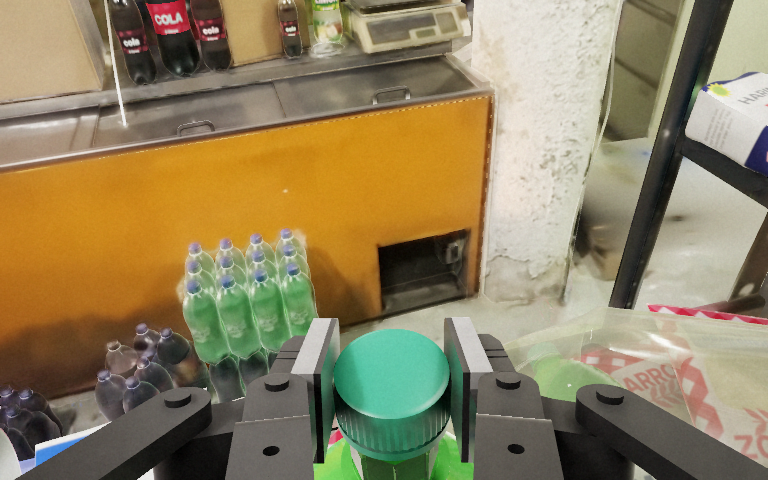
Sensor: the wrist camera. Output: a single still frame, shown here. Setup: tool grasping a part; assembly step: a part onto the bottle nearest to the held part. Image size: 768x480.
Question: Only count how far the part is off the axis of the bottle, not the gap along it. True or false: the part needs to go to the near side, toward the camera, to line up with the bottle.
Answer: False

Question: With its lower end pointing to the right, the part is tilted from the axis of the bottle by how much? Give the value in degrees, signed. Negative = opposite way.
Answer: 0
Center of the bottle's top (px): (393, 427)
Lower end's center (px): (393, 408)
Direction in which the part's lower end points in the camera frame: [0.05, 0.81, 0.58]

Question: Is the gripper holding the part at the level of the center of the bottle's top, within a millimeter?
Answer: No
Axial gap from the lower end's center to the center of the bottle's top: 10.6 mm
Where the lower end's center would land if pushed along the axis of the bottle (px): (395, 432)
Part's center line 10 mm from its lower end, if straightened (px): (392, 384)
